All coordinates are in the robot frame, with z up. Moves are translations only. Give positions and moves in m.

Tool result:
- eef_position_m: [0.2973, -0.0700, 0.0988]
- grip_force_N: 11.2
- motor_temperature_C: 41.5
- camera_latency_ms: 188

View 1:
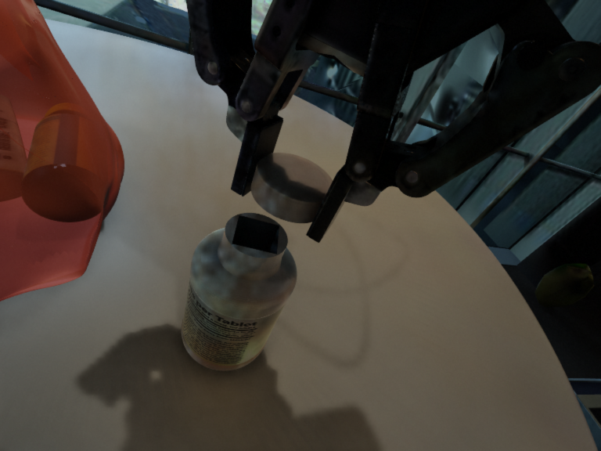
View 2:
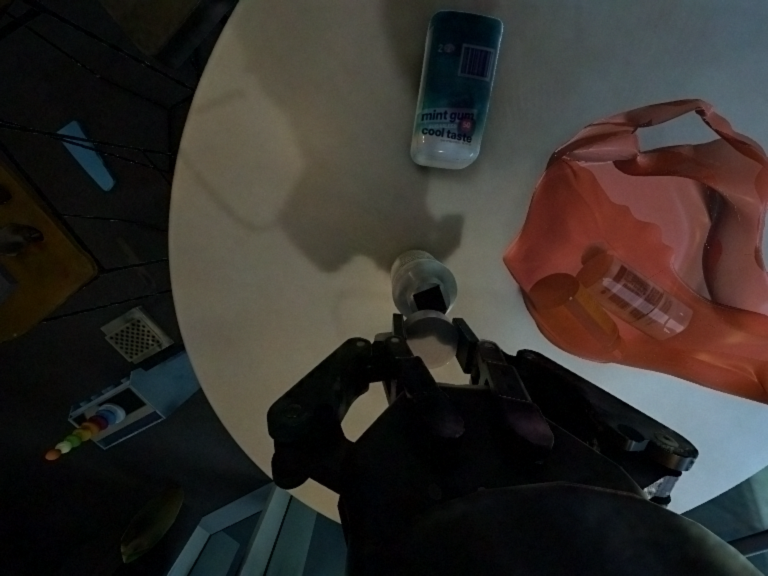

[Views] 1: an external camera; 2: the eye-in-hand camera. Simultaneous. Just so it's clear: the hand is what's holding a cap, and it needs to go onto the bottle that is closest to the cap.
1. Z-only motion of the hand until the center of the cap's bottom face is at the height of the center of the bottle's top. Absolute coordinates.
[0.2973, -0.0700, 0.0838]
